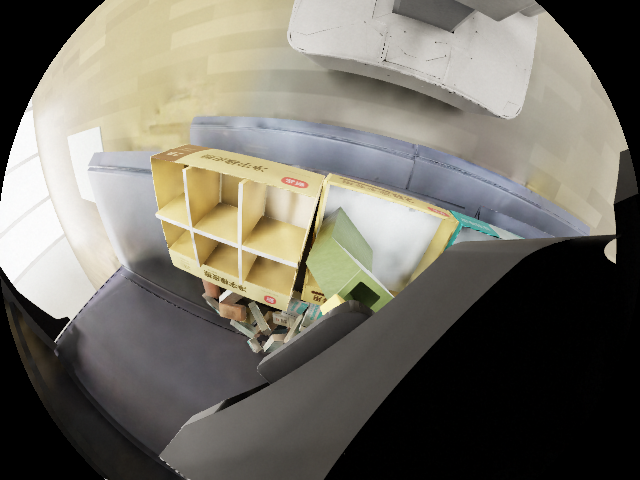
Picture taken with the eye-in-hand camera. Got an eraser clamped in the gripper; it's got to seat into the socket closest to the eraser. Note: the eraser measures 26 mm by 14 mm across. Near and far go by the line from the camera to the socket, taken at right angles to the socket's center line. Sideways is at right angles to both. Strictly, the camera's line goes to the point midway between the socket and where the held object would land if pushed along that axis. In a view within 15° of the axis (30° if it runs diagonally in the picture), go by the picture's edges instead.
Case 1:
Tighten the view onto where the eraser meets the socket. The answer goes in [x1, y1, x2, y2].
[220, 210, 390, 380]
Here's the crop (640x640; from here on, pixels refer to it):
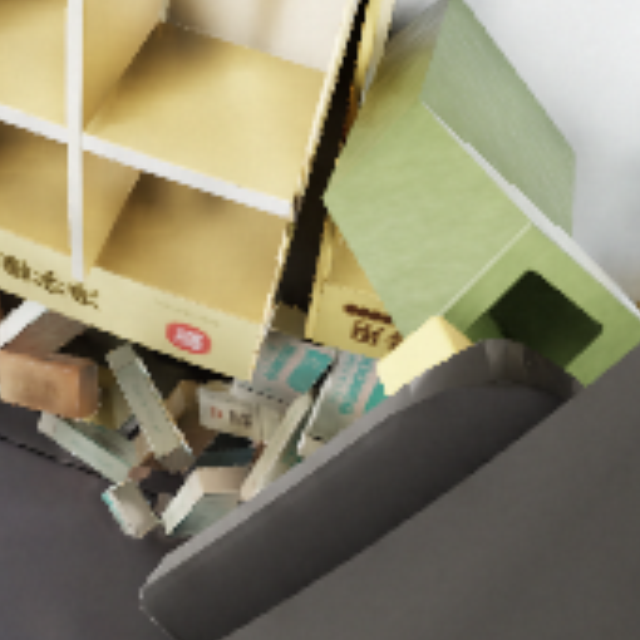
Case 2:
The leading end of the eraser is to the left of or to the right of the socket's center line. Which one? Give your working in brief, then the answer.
Leading end at [450, 374], socket at [537, 332]
Gap along the axis ≈ 3.2 mm
Pushed straight in, it lands at [442, 362]
Its miss has a component of 94.9 px to the left
Scale that way ≈ 5.62 px/mm
Offset = 94.9 / 5.62 = 16.9 mm
=> Left
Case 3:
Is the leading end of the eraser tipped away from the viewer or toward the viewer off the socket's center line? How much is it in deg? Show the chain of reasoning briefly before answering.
If it were straight, the eraser would be seen about 51° from end-on
It's seen about 45° from end-on
Its rear end leans 51 - 45 = 6° toward the viewer, so its leading end points away from the viewer
=> Away, 6°
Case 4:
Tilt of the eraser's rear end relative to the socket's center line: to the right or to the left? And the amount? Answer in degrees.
Left, 3°
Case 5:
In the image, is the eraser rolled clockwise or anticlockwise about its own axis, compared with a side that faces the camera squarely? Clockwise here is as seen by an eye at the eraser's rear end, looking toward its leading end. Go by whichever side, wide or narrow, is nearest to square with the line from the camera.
Anticlockwise
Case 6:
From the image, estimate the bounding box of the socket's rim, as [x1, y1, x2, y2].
[459, 266, 606, 388]
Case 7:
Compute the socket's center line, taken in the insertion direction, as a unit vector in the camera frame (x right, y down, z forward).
[-0.35, -0.43, 0.83]
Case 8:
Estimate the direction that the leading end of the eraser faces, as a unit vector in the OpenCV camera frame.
[-0.25, -0.37, 0.89]
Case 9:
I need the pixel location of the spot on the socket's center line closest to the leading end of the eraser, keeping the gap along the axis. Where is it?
[546, 343]
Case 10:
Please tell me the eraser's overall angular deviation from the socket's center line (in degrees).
8°
